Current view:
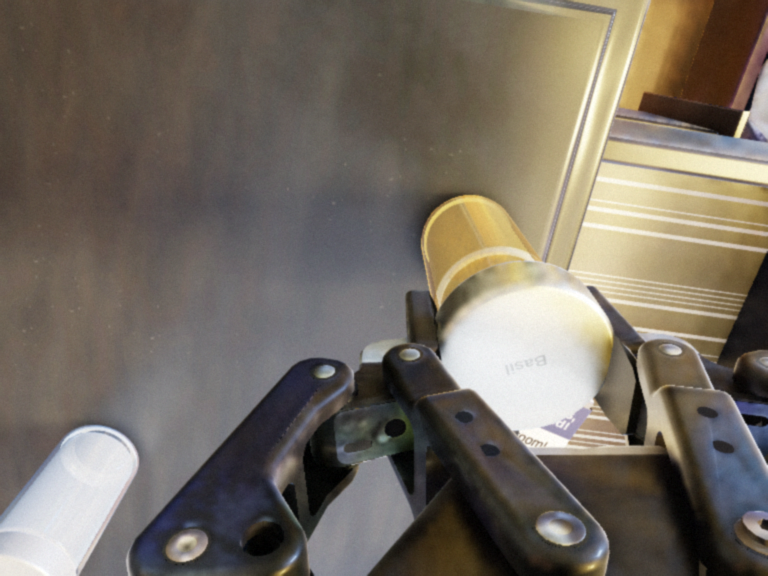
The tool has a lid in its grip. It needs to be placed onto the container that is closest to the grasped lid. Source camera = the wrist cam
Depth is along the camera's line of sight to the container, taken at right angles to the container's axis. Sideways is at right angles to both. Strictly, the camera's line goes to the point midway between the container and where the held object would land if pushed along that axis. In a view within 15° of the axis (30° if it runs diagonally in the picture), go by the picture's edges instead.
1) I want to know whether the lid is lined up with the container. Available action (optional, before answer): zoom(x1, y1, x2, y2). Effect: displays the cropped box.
zoom(320, 40, 720, 440)
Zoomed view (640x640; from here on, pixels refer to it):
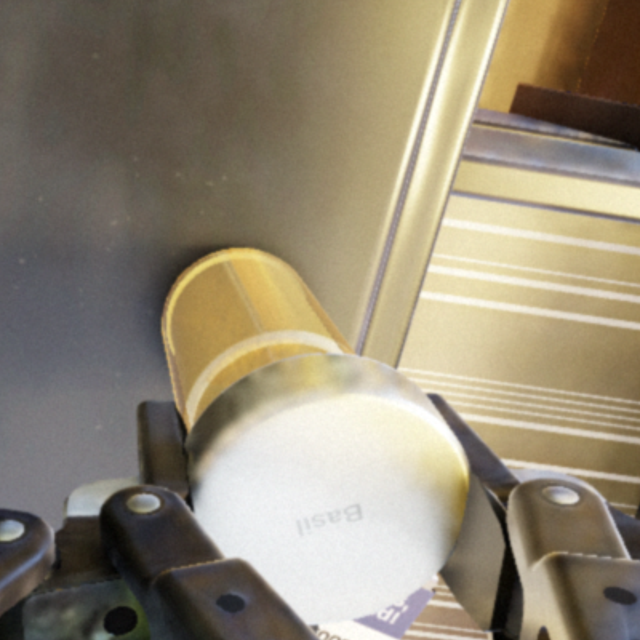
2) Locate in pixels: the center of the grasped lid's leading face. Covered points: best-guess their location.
x=310, y=471
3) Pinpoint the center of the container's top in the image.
x=282, y=427
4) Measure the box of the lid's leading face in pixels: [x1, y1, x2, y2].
[177, 351, 445, 576]
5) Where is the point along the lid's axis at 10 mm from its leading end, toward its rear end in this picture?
x=324, y=507
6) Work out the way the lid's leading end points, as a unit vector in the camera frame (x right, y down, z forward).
[-0.01, -0.48, 0.88]
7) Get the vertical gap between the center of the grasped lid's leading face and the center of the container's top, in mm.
45 mm
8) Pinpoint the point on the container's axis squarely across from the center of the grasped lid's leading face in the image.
x=331, y=541
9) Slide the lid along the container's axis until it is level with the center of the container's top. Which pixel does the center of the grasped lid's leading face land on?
x=264, y=369
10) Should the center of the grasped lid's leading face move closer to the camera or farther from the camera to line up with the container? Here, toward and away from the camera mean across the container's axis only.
farther
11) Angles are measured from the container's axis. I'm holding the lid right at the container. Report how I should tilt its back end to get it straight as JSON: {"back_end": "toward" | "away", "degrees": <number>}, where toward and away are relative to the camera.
{"back_end": "toward", "degrees": 4}
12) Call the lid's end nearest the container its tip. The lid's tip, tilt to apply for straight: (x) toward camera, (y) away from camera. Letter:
y
